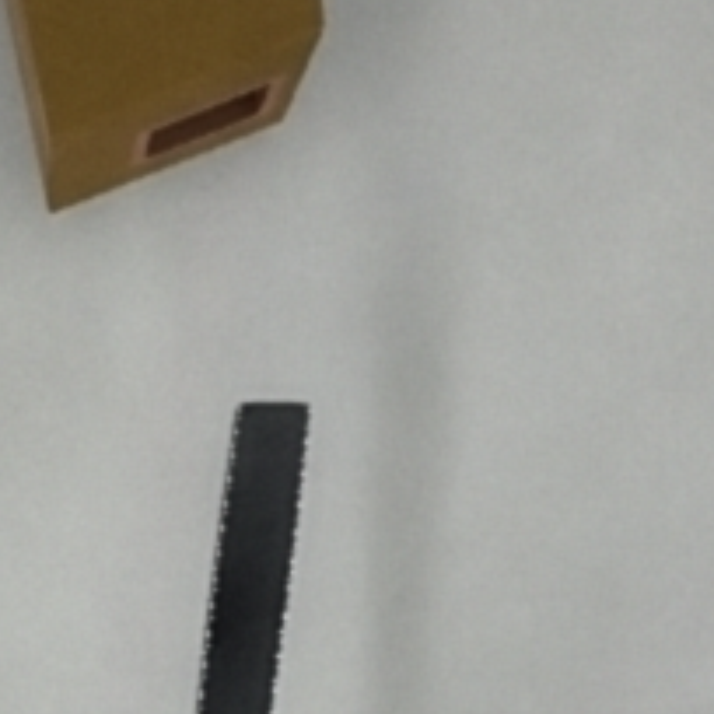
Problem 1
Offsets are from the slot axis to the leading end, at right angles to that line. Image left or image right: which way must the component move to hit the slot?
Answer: Image left

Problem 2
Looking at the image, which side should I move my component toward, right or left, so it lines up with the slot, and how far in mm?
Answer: Left, 3.4 mm

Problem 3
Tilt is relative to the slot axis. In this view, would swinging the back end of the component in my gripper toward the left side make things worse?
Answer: Yes

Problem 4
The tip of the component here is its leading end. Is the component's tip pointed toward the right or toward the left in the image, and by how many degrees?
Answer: Toward the right, 18°
